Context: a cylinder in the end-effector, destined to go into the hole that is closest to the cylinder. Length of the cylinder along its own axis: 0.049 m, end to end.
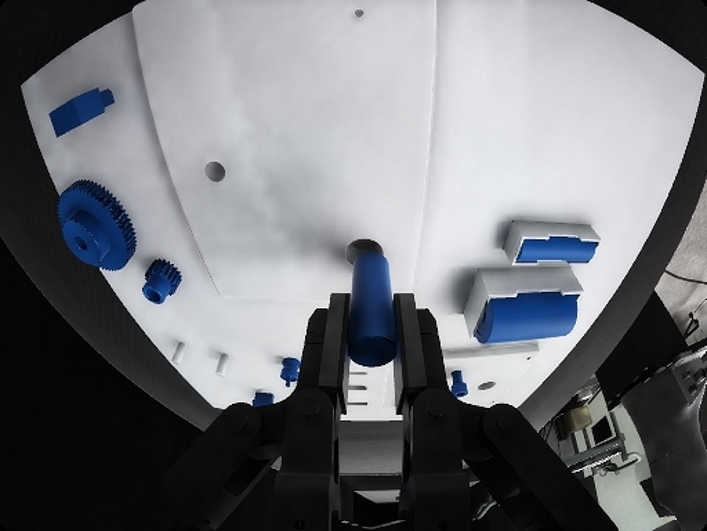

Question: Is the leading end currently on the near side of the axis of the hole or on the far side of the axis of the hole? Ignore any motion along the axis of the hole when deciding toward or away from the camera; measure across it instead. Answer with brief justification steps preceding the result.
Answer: Leading end at (371, 266), hole at (364, 254)
Gap along the axis ≈ 3.1 mm
Pushed straight in, it lands at (371, 262)
Its miss has a component of 8.0 px to the far side
Scale that way ≈ 1.69 px/mm
Offset = 8.0 / 1.69 = 4.7 mm
Answer: far side

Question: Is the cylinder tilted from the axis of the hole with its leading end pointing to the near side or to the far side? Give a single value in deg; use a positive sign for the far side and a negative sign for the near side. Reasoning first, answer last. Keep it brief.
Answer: Leading end at (371, 266)
30 mm back along its center line: (371, 312)
If it were straight, that would be at (371, 320)
The difference has a component of 6.9 px to the near side
At about 1.66 px/mm, that's 6.9 / 1.66 = 4.2 mm
Its tail end leans asin(4.2 / 30) = 8° that way, so its leading end points to the far side
Answer: 8

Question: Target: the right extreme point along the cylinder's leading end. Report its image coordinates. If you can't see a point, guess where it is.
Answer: (389, 266)

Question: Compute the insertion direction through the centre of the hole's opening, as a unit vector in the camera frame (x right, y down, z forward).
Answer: [0.03, -0.67, 0.74]

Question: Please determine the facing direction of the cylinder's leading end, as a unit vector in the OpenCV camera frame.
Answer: [0.04, -0.56, 0.83]
